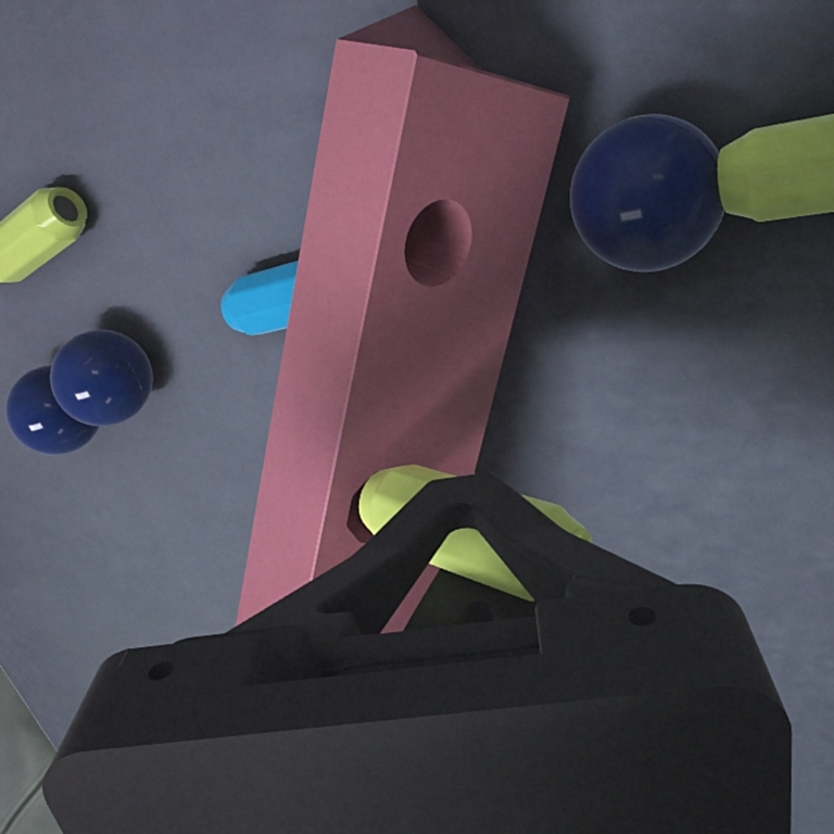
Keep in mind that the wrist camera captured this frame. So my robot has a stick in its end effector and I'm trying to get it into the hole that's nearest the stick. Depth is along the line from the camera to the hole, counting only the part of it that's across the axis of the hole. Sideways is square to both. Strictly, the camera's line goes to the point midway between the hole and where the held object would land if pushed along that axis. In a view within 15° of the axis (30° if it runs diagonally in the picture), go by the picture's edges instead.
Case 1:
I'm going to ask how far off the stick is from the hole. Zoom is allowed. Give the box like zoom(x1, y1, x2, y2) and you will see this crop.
zoom(260, 390, 460, 590)
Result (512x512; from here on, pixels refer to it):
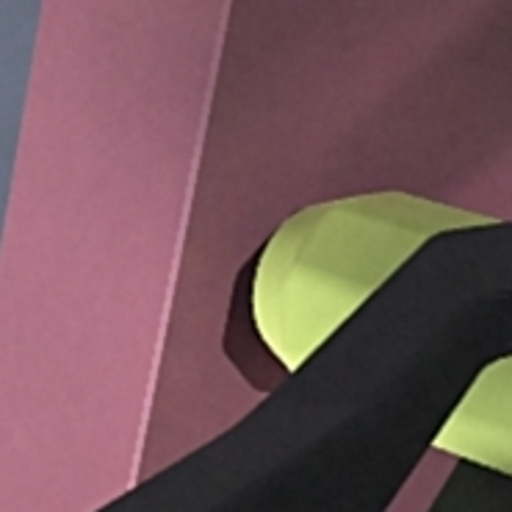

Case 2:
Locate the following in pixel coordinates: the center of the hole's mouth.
(309, 297)

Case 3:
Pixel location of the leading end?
(306, 279)

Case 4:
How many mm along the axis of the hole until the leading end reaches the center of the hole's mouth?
5 mm

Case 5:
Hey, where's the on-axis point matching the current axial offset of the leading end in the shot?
(345, 323)

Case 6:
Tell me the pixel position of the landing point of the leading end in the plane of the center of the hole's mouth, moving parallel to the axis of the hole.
(270, 253)

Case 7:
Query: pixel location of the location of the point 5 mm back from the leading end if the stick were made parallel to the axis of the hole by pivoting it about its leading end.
(340, 304)

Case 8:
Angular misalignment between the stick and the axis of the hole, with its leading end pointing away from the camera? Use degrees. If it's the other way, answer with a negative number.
0

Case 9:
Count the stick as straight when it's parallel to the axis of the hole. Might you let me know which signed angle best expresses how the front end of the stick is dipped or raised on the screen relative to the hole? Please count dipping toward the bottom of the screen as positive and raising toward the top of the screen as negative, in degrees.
+14°

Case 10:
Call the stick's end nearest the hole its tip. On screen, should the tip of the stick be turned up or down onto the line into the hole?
up

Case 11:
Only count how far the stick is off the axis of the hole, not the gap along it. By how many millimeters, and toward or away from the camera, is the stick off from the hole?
8 mm toward the camera.

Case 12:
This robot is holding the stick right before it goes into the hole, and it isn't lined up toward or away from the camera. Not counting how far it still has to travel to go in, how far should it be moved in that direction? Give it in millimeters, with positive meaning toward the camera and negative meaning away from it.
-8 mm
